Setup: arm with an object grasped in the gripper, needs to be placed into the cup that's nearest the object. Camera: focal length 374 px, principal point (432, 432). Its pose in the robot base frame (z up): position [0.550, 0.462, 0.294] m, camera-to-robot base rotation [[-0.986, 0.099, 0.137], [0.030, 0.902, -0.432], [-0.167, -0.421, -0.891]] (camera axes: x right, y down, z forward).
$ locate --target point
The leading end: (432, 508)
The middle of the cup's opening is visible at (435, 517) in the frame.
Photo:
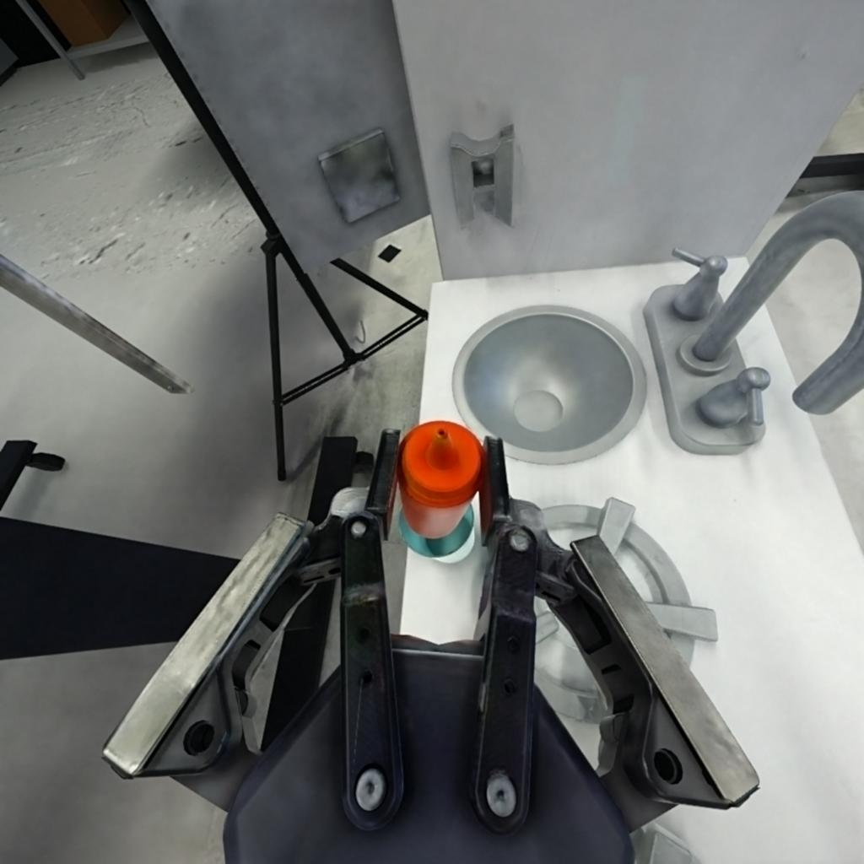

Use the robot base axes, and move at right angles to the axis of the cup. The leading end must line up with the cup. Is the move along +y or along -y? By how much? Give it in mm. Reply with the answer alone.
+y, 2.4 mm
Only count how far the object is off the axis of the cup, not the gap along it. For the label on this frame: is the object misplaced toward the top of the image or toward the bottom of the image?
Top
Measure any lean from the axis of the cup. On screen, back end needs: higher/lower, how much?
Higher, 2°
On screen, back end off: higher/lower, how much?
Lower, 2°
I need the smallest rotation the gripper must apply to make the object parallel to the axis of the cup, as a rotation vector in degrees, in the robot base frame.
[2, 12, 0]
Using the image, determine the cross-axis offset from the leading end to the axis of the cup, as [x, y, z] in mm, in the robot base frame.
[0.4, 2.4, 0.0]
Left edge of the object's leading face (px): (403, 508)
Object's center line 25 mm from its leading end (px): (434, 498)
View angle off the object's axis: 12 degrees
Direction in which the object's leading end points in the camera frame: [-0.04, 0.40, 0.92]
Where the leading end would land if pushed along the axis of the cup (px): (435, 513)
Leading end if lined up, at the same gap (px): (432, 512)
